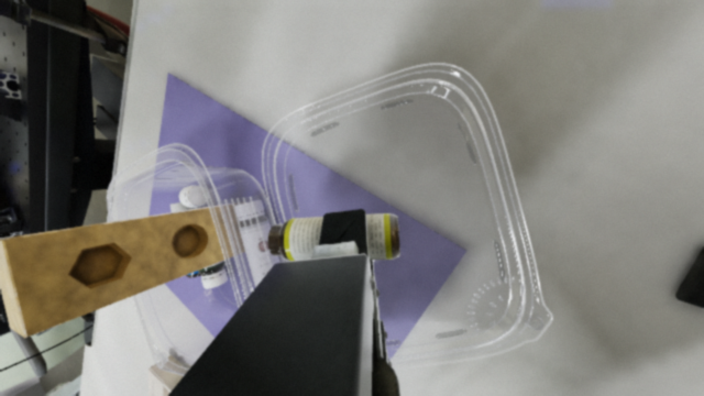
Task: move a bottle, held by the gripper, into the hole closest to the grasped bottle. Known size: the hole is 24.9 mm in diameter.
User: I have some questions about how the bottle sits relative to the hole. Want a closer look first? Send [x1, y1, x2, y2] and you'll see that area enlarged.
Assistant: [40, 20, 380, 360]
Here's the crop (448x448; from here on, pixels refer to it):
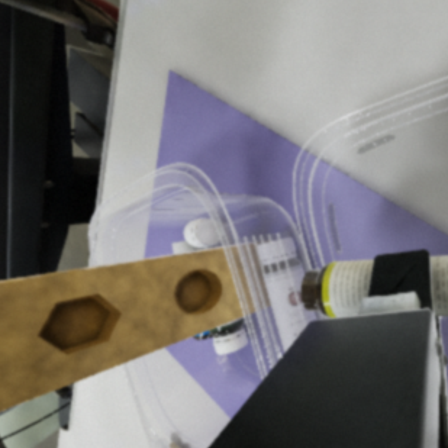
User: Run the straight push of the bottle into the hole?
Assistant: No. Tilt the bottle's rear end 15° to the near side, pivoting on its leading end. Then push it straight in.
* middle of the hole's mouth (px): x=199, y=291
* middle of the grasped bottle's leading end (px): x=312, y=290
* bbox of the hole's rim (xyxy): [174, 269, 221, 314]
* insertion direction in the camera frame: [-0.90, 0.08, 0.43]
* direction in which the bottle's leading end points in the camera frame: [-0.98, 0.07, 0.18]
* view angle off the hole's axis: 29°
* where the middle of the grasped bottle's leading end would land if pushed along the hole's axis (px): x=199, y=290
